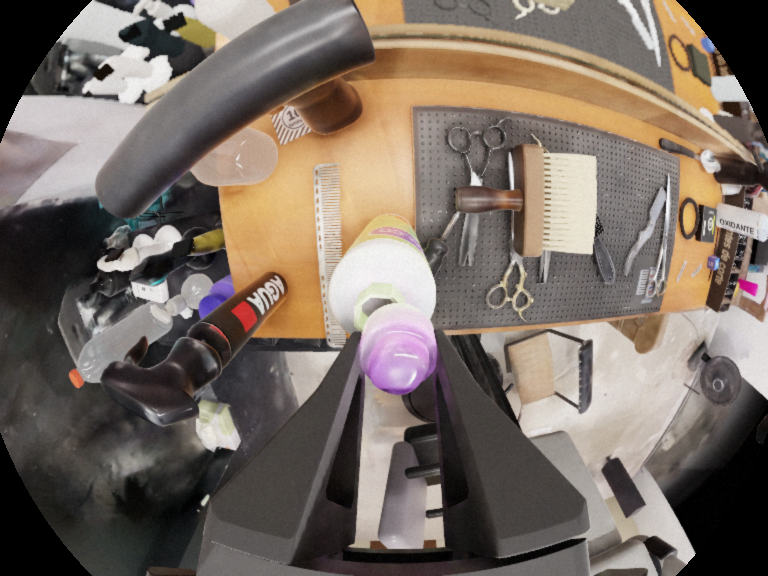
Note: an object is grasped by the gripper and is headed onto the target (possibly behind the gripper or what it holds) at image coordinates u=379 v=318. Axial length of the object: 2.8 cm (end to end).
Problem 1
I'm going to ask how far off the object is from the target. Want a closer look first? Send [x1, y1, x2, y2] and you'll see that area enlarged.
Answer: [340, 230, 470, 360]
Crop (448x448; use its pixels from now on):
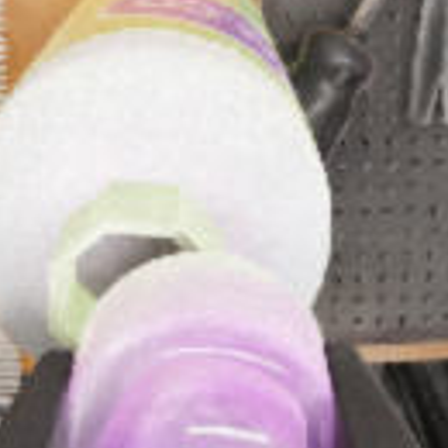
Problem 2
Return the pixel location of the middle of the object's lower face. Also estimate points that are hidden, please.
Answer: (201, 359)
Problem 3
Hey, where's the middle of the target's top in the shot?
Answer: (135, 305)
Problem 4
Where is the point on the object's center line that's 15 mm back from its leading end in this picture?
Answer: (199, 431)
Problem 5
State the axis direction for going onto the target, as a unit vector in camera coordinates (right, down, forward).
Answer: [0.04, -0.34, 0.94]
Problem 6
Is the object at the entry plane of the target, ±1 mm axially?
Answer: no
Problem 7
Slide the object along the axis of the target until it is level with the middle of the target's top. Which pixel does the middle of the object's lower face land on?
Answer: (201, 330)
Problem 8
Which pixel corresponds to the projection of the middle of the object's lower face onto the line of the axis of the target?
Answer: (131, 333)
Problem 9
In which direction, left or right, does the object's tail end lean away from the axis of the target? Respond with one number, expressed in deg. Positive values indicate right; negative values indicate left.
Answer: -1.0
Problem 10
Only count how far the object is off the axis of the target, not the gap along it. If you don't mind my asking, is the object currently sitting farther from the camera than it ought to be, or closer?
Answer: farther
